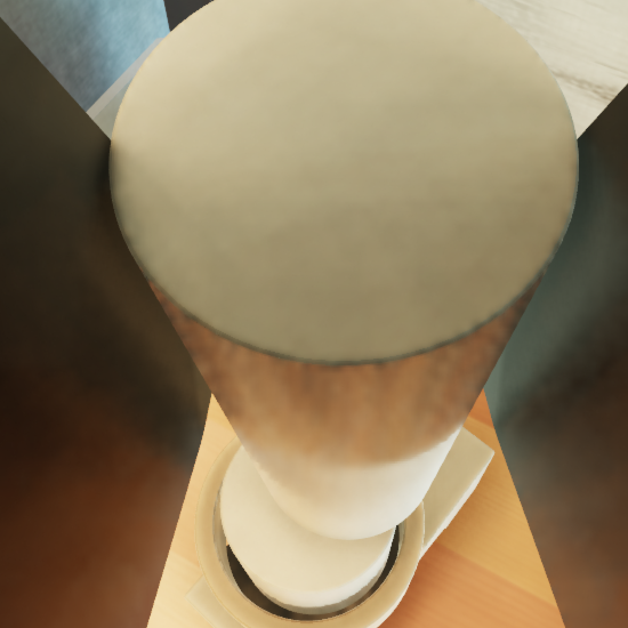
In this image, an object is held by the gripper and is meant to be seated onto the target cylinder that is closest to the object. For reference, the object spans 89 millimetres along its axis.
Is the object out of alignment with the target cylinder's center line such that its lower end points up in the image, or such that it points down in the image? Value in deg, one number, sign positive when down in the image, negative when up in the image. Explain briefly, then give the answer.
Lower end at (348, 446)
50 mm back along its center line: (347, 346)
If it were straight, that would be at (348, 310)
The difference has a component of 35.9 px down in the image
At about 8.55 px/mm, that's 35.9 / 8.55 = 4.2 mm
Its back end leans asin(4.2 / 50) = 5° that way, so its lower end points up in the image
So: -5
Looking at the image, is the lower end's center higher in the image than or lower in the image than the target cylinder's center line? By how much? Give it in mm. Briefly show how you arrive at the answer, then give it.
Lower end at (348, 446), target cylinder at (309, 496)
Gap along the axis ≈ 2.4 mm
Pushed straight on, it lands at (348, 450)
Its miss has a component of 46.2 px up in the image
Scale that way ≈ 6.19 px/mm
Offset = 46.2 / 6.19 = 7.5 mm
So: 7.5 mm higher
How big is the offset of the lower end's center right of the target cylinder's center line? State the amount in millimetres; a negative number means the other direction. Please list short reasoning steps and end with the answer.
Lower end at (348, 446), target cylinder at (309, 496)
Gap along the axis ≈ 2.4 mm
Pushed straight on, it lands at (348, 450)
Its miss has a component of 38.0 px right
Scale that way ≈ 6.15 px/mm
Offset = 38.0 / 6.15 = 6.2 mm
So: 6.2
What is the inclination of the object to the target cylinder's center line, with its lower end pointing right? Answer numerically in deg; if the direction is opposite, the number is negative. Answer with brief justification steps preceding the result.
Lower end at (348, 446)
50 mm back along its center line: (347, 346)
If it were straight, that would be at (348, 310)
The difference has a component of 1.2 px left
At about 9.37 px/mm, that's 1.2 / 9.37 = 0.1 mm
Its back end leans asin(0.1 / 50) = 0° that way
So: 0
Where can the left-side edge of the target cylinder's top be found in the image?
(219, 496)
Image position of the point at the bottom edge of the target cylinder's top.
(307, 595)
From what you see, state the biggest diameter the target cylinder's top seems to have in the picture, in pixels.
186
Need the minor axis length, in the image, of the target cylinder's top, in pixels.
177
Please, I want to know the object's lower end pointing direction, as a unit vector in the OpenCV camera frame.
[0.01, 0.44, 0.90]
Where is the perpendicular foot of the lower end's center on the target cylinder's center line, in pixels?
(309, 493)
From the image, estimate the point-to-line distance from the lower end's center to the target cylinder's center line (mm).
9.7
